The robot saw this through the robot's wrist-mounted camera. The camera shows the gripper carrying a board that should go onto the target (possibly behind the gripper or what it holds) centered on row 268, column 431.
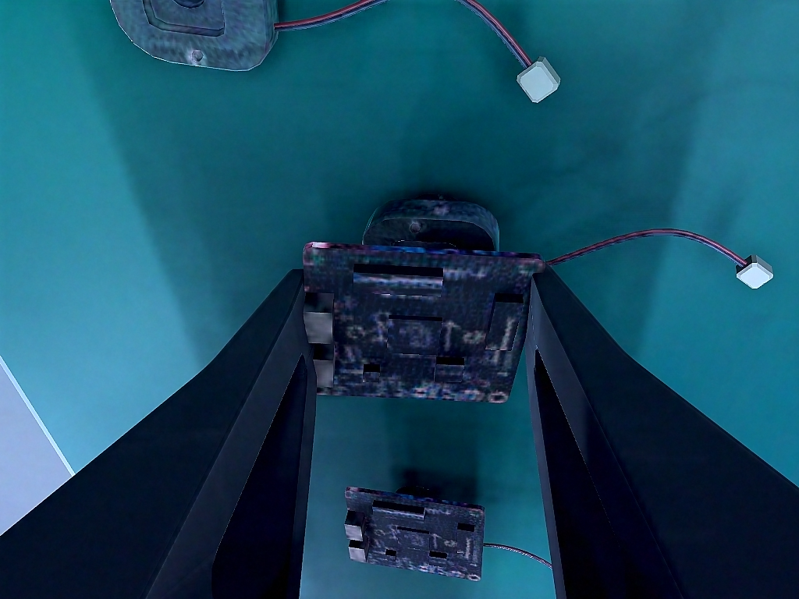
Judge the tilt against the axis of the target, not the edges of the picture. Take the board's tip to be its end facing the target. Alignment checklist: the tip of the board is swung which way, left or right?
left
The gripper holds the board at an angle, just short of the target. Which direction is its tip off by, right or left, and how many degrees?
Left, 10.4 degrees
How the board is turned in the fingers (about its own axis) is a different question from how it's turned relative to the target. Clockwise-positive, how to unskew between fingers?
-6.5°
